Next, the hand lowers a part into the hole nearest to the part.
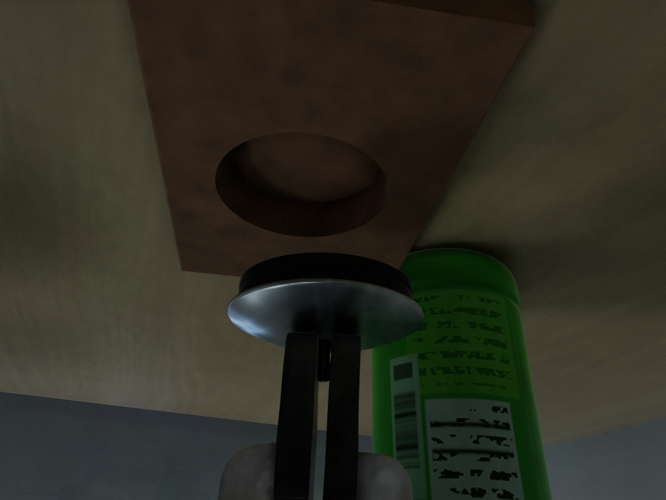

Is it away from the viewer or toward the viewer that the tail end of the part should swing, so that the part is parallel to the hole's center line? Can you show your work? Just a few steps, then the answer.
If it were straight, the part would be seen about 64° from end-on
It's seen about 68° from end-on
Its tail end leans 68 - 64 = 4° away from the viewer, so its leading end points toward the viewer
Answer: toward
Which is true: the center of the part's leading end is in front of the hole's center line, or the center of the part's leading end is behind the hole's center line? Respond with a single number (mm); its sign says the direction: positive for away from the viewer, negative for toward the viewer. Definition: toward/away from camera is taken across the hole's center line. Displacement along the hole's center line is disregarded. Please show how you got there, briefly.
Leading end at (326, 290), hole at (302, 191)
Gap along the axis ≈ 34.1 mm
Pushed straight in, it lands at (331, 187)
Its miss has a component of 6.5 px toward the viewer
Scale that way ≈ 1.99 px/mm
Offset = 6.5 / 1.99 = 3.3 mm
Answer: -3.3
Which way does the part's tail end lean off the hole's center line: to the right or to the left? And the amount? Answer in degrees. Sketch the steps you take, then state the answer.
Leading end at (326, 290)
20 mm back along its center line: (323, 364)
If it were straight, that would be at (322, 362)
The difference has a component of 0.9 px to the right
At about 4.01 px/mm, that's 0.9 / 4.01 = 0.2 mm
Its tail end leans asin(0.2 / 20) = 1° that way, so its leading end points to the left
Answer: 1 degree right
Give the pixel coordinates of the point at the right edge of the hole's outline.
(387, 197)
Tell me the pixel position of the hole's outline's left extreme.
(215, 185)
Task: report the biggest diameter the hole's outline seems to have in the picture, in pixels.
174
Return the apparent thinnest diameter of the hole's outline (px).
104
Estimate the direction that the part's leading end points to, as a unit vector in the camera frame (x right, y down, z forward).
[0.03, -0.89, 0.45]
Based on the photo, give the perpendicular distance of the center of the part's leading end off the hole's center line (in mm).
9.3
